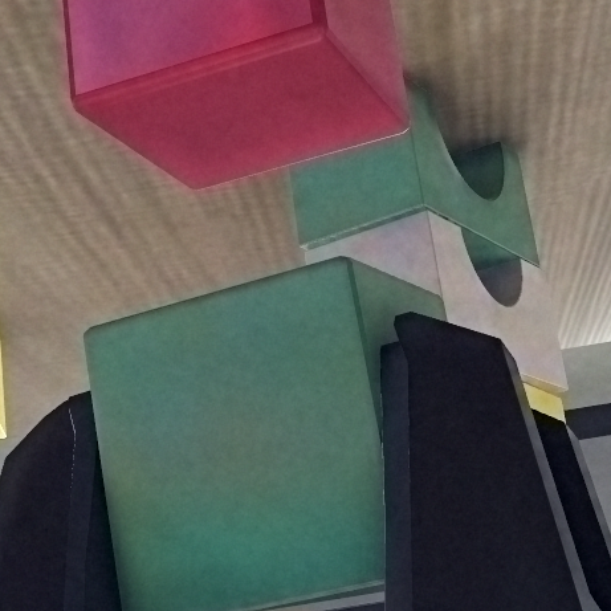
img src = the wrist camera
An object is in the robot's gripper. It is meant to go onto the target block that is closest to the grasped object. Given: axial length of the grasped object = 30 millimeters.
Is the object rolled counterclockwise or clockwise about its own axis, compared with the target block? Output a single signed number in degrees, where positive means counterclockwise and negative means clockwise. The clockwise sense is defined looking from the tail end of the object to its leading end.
3
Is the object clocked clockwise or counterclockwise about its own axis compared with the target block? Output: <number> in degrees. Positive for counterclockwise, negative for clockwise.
3
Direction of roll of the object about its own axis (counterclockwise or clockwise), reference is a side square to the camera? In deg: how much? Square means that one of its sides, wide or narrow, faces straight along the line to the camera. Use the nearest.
23° counterclockwise
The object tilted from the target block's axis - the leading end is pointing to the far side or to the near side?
near side
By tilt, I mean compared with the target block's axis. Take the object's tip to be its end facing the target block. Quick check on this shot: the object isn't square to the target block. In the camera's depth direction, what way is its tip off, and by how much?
Toward the camera, 5°
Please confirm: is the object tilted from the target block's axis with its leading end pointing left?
yes
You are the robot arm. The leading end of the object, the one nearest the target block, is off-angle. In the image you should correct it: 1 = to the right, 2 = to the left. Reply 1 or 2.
1
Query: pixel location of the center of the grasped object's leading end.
[272, 309]
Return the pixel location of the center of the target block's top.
[252, 123]
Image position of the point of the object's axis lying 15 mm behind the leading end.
[297, 449]
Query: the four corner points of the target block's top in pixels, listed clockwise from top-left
[66, 111], [325, 32], [415, 134], [193, 196]
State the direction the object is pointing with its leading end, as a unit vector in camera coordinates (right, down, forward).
[-0.19, -0.95, 0.23]
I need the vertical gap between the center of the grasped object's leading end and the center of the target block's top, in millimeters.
21.7
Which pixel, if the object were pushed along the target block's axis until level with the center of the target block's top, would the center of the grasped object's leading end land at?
[248, 123]
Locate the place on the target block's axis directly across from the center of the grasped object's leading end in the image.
[276, 309]
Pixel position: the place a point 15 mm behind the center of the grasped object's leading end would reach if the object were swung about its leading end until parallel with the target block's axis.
[290, 448]
